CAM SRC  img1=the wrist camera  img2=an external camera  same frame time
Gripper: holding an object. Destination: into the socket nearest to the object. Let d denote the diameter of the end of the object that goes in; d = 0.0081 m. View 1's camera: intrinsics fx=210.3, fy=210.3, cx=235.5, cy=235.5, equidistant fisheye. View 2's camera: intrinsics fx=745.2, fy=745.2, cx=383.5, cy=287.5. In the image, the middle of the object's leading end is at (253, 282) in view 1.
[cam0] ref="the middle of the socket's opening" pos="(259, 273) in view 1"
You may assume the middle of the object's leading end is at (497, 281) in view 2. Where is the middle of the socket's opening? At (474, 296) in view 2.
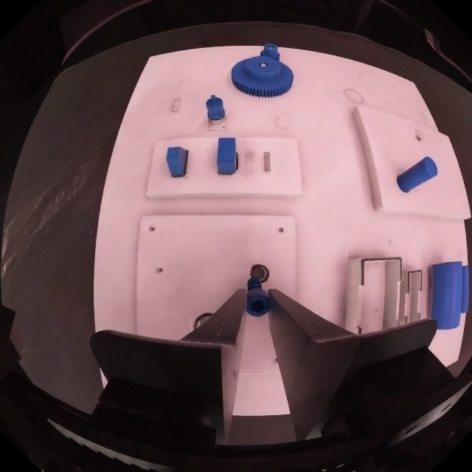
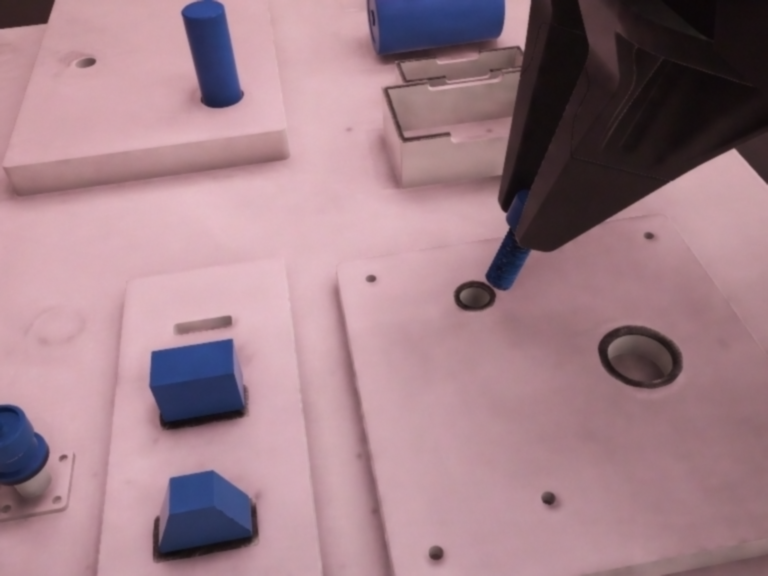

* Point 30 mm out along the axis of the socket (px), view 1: (263, 274)
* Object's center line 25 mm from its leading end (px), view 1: (257, 303)
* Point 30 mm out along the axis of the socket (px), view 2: (479, 218)
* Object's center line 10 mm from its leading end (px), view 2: (511, 254)
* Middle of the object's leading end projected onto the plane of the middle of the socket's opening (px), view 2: (496, 302)
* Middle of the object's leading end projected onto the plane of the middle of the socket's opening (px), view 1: (253, 282)

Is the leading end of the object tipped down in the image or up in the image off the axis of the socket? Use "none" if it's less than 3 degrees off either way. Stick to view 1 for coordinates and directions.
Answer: Up

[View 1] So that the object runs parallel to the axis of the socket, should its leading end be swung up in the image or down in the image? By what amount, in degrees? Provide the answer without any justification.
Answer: Down, 20.9 degrees

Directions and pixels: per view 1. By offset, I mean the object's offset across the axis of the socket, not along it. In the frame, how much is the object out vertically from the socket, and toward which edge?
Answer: 5.3 mm, toward the bottom edge

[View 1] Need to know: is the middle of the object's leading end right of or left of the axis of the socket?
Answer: Left

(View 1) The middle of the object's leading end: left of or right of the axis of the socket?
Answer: Left

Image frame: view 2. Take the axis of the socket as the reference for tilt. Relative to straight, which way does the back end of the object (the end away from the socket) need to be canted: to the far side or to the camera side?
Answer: Camera side

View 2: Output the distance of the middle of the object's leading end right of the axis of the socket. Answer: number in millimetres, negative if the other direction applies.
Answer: 6.4

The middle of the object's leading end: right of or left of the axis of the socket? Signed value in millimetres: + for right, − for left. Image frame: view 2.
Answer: 6.4
